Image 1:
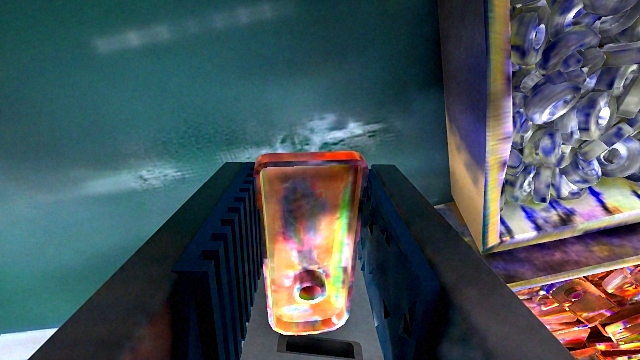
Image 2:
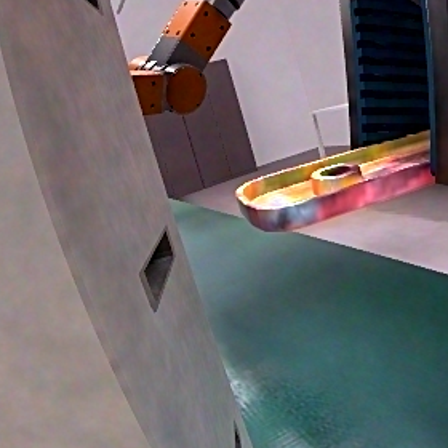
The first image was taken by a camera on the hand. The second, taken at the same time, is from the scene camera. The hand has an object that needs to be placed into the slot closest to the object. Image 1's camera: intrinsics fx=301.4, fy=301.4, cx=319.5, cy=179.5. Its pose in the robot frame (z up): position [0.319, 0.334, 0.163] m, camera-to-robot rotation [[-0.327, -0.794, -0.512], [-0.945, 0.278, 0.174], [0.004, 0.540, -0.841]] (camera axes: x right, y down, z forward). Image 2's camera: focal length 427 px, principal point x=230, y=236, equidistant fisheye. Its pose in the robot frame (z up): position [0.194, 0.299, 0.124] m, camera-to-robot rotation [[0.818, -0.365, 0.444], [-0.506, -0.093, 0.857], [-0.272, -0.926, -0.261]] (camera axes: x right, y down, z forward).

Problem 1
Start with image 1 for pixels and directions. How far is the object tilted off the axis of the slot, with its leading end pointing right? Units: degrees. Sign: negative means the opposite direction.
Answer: +9.4
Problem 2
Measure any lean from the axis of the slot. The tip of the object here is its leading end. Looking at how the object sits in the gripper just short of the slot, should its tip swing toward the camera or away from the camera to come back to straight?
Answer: Its tip should swing 3.1° toward the camera.
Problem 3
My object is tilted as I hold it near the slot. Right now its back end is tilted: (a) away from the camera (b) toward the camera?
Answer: b
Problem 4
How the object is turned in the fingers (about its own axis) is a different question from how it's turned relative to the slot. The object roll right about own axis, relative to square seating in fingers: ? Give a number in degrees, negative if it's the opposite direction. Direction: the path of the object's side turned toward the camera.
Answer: +5.1
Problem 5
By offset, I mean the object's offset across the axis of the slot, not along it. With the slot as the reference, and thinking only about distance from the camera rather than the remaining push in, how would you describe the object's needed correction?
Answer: Further from the camera
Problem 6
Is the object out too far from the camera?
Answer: No
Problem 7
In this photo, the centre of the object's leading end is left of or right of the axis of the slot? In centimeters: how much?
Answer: Left, 0.60 cm
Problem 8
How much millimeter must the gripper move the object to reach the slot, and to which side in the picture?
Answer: 6.0 mm to the right
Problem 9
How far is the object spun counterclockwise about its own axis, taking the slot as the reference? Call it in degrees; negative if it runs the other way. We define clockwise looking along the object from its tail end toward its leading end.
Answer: +6.5
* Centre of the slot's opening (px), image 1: x=320, y=346
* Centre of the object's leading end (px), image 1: x=308, y=326
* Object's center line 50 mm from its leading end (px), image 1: x=310, y=200
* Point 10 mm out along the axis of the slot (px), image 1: x=326, y=331
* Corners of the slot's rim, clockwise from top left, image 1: x=287, y=335, x=353, y=343, x=354, y=358, x=285, y=350
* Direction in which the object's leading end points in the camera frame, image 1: [-0.03, 0.84, 0.54]
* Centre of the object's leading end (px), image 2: x=243, y=212
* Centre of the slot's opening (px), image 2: x=161, y=262
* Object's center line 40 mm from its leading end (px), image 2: x=416, y=158
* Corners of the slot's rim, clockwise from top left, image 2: x=165, y=230, x=173, y=255, x=156, y=304, x=143, y=271
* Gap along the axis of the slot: 1.65 cm
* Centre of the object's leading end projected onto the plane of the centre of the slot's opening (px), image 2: x=161, y=235
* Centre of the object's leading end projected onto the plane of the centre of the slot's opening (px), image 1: x=300, y=353
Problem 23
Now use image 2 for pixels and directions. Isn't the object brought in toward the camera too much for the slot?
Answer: No
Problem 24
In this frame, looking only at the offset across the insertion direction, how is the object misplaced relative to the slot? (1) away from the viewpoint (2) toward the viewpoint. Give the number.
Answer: 1
